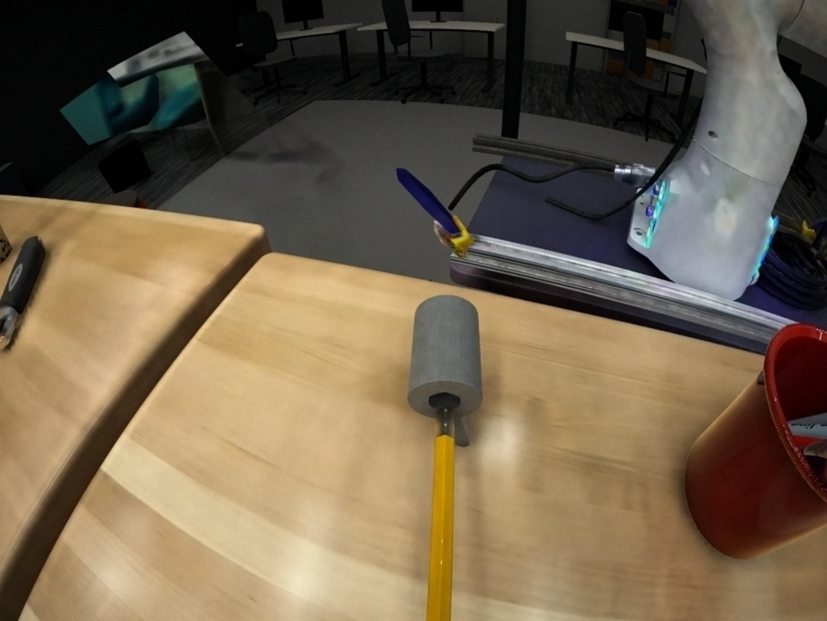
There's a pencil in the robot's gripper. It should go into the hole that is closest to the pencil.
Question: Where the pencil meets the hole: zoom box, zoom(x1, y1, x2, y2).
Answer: zoom(380, 370, 510, 500)
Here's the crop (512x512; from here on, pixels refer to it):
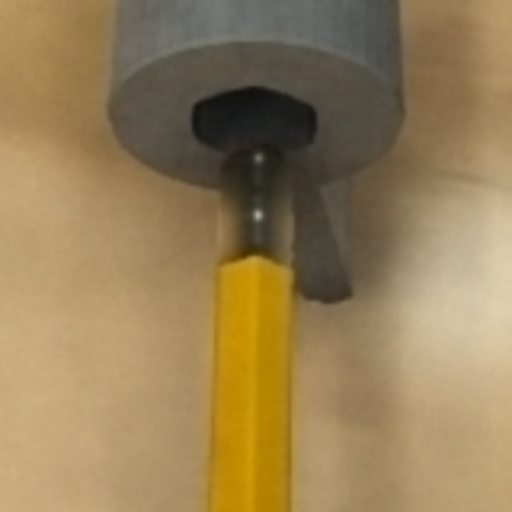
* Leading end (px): x=256, y=158
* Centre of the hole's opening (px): x=255, y=123
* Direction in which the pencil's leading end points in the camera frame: [0.07, -0.60, 0.80]
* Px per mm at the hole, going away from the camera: 5.2
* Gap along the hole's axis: 2 mm
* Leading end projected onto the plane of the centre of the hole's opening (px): x=256, y=140
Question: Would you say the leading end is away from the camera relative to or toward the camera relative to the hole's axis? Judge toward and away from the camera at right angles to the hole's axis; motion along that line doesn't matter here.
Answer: Away
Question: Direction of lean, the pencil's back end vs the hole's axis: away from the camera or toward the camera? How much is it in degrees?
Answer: 8.9 deg toward
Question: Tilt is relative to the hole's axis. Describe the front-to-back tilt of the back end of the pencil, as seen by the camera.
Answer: Leaning toward the camera
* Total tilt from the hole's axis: 8.9 deg
